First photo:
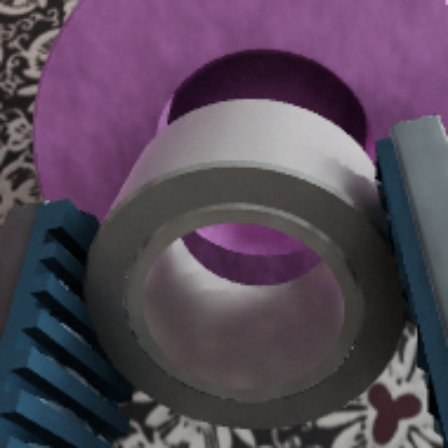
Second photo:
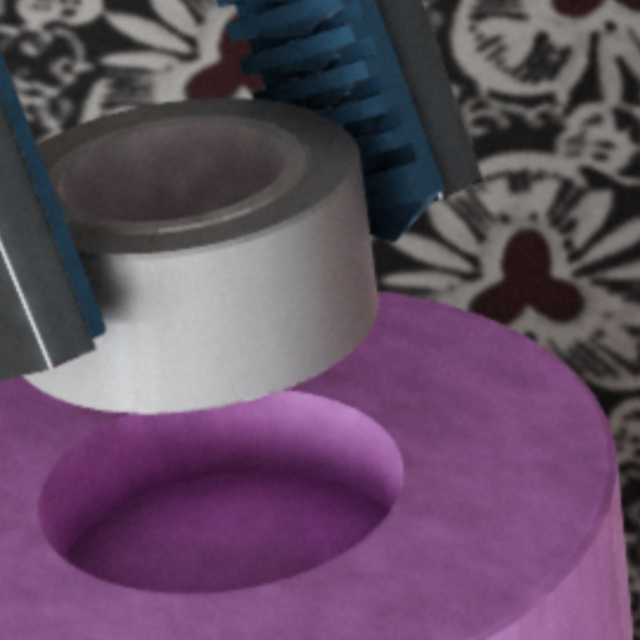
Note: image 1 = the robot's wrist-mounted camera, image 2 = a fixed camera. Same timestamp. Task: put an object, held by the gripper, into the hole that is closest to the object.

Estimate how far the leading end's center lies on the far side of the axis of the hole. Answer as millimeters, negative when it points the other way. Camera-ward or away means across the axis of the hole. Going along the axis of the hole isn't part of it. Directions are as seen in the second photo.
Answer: 2
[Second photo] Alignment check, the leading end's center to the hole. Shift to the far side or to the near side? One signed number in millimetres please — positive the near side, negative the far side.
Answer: 2
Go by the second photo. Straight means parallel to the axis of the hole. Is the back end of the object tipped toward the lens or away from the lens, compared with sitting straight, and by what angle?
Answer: Away from the lens, 6°
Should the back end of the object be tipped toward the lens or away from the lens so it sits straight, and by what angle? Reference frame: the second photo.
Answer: Toward the lens, 6°
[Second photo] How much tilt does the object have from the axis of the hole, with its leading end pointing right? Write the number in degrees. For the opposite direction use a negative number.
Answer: 0
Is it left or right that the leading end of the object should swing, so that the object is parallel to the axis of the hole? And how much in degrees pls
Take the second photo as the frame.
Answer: 0°
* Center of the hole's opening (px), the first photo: [264, 156]
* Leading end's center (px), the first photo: [255, 219]
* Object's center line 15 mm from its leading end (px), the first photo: [245, 288]
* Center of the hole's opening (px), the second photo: [219, 488]
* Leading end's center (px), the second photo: [195, 329]
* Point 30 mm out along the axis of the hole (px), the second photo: [185, 254]
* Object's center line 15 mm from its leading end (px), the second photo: [177, 203]
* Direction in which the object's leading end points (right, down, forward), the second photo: [0.17, 0.86, 0.48]
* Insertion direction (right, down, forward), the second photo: [0.17, 0.81, 0.56]
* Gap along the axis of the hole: 19 mm
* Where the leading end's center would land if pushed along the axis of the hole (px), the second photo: [216, 479]
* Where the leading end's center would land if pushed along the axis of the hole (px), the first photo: [261, 165]
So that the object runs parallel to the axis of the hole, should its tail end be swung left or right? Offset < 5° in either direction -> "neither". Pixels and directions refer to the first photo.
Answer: neither
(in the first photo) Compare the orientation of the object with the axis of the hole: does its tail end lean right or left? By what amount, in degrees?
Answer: Left, 1°
